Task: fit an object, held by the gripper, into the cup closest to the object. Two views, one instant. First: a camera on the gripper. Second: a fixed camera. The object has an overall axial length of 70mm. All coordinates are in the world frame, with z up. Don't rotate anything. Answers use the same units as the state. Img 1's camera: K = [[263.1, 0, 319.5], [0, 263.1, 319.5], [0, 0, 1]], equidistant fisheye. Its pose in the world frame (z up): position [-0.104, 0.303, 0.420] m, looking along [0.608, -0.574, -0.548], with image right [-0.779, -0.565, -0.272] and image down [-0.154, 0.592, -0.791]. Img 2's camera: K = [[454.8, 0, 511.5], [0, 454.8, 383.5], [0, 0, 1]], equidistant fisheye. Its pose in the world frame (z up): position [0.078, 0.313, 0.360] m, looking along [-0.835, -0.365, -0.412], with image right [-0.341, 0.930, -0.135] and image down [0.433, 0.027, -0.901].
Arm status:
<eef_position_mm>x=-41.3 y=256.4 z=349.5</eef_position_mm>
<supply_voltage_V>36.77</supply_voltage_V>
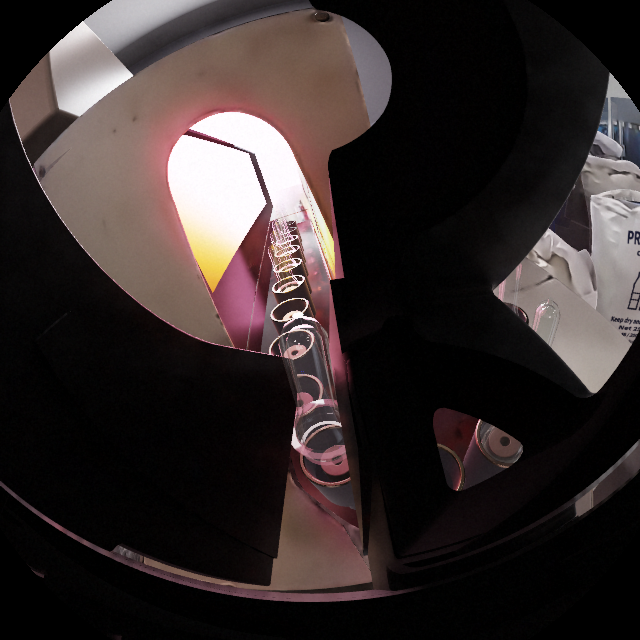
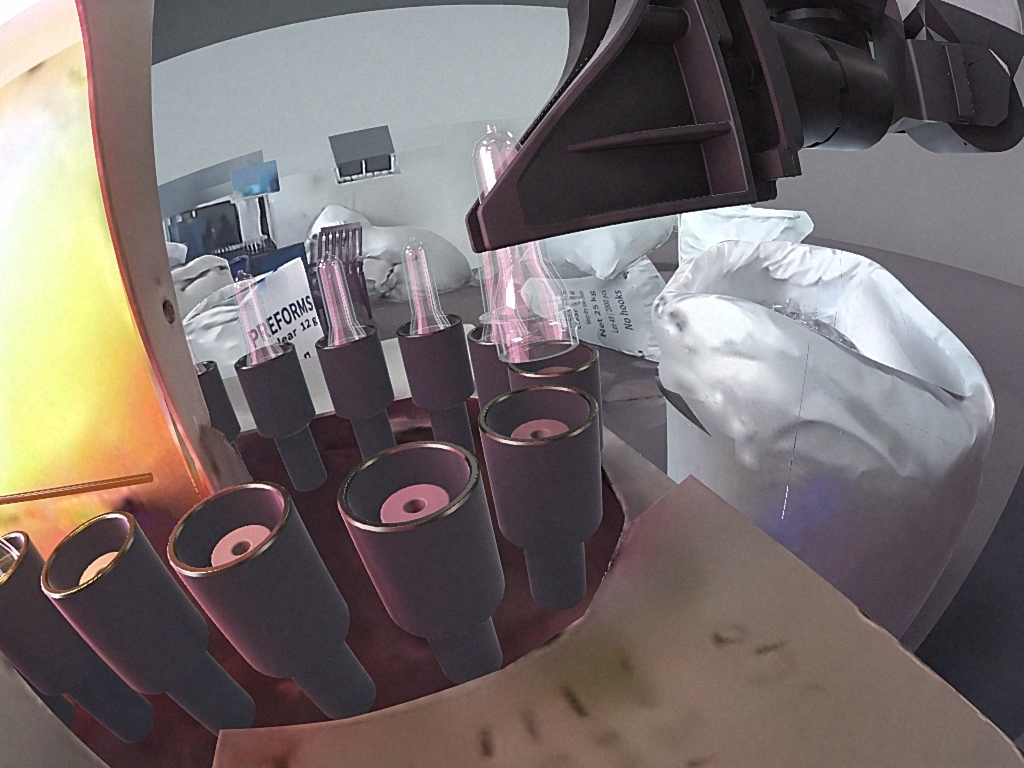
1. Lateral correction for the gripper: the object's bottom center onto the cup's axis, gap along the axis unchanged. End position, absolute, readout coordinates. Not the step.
x=-38.1 y=254.7 z=349.5

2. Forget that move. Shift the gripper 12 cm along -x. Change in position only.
x=-120.0 y=0.0 z=0.0
